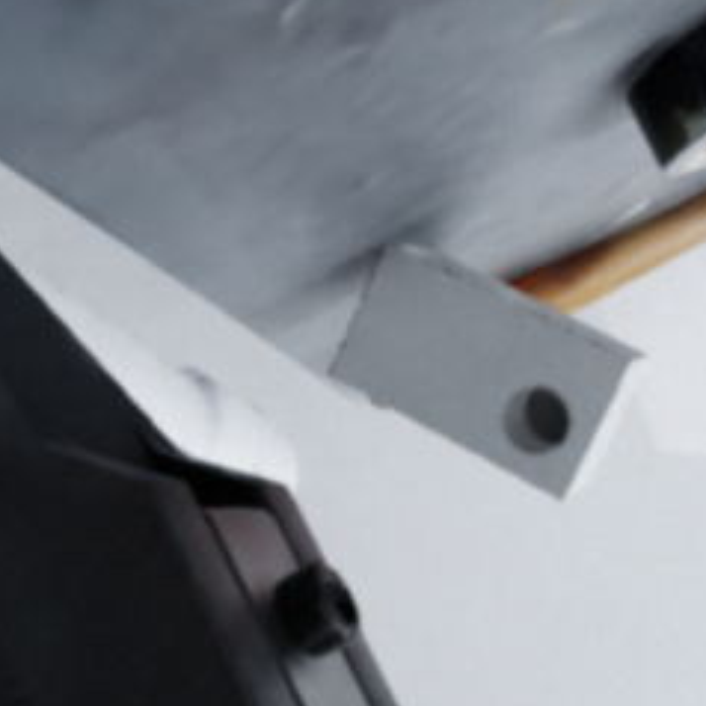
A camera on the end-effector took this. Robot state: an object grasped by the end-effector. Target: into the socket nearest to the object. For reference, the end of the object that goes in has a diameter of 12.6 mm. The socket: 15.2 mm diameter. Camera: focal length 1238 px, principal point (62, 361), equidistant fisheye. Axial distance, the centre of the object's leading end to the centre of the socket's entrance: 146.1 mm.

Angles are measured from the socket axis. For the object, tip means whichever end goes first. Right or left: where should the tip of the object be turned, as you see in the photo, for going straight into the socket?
left
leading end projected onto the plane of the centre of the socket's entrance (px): (534, 397)

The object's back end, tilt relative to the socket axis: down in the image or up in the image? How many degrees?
up, 22°

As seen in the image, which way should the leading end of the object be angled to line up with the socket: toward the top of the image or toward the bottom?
top
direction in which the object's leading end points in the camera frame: [0.62, 0.34, 0.71]
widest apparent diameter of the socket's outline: 70 px
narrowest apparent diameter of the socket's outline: 67 px
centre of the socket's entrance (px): (535, 420)

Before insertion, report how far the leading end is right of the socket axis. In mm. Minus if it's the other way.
-0.4

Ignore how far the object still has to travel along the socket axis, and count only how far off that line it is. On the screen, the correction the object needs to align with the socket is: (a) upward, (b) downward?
(b) downward

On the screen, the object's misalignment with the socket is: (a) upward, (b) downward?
(a) upward
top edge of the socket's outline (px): (536, 385)
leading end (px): (265, 480)
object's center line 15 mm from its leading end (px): (190, 439)
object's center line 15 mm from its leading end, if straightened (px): (203, 498)
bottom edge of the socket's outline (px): (534, 455)
